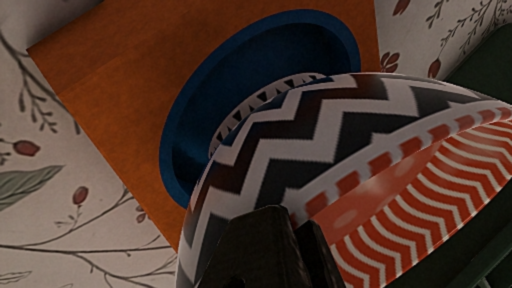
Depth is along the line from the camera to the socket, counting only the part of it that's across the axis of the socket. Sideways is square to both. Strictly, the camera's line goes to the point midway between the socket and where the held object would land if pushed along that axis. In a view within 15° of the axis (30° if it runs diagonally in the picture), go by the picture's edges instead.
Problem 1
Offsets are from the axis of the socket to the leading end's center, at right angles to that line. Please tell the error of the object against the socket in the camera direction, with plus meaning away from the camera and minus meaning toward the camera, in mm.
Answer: -5.1 mm
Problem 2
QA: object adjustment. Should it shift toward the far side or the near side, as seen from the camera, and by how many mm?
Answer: Far side, 5.1 mm
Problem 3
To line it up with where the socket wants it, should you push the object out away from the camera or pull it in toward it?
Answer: Push out
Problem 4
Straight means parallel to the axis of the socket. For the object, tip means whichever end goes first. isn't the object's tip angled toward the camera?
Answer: yes
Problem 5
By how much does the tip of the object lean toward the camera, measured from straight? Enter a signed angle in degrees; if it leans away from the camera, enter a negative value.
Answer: 9°
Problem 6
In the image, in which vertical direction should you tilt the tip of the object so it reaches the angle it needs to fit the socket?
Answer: Down
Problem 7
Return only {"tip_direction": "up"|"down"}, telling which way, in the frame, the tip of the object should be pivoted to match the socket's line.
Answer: {"tip_direction": "down"}
